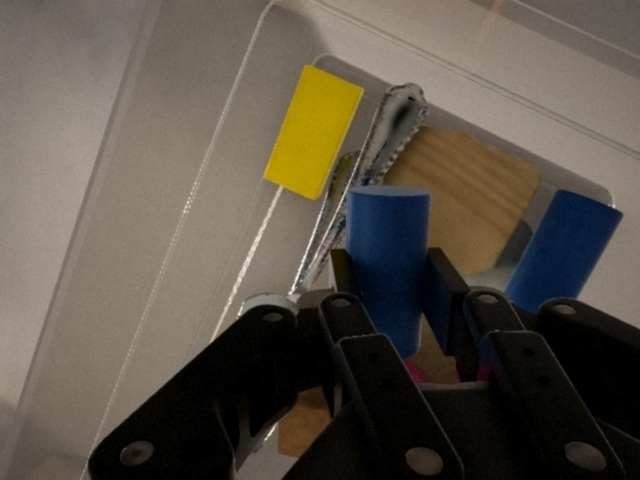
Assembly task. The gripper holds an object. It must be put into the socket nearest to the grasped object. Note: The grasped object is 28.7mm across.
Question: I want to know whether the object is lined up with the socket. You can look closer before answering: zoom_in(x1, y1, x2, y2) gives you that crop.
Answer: zoom_in(220, 130, 570, 480)
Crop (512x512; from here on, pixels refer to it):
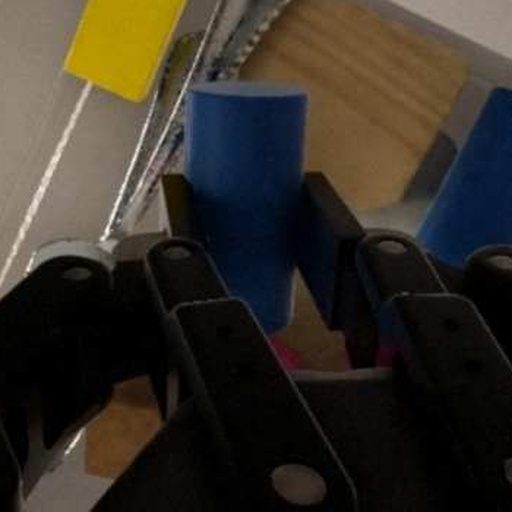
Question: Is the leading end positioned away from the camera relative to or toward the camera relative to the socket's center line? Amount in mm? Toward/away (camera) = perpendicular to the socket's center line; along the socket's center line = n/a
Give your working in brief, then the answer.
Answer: Leading end at (234,313), socket at (231,359)
Gap along the axis ≈ 11.9 mm
Pushed straight in, it lands at (232,355)
Its miss has a component of 3.8 px away from the camera
Scale that way ≈ 1.91 px/mm
Offset = 3.8 / 1.91 = 2.0 mm
=> 2.0 mm away
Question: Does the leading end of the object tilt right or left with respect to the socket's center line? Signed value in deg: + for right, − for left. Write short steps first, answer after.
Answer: Leading end at (234,313)
50 mm back along its center line: (245,120)
If it were straight, that would be at (246,119)
The difference has a component of 1.0 px left
At about 4.23 px/mm, that's 1.0 / 4.23 = 0.2 mm
Its back end leans asin(0.2 / 50) = 0° that way
=> 0
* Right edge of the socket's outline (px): (291,365)
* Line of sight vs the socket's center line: 61 degrees
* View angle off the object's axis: 64 degrees
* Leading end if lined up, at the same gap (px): (234,316)
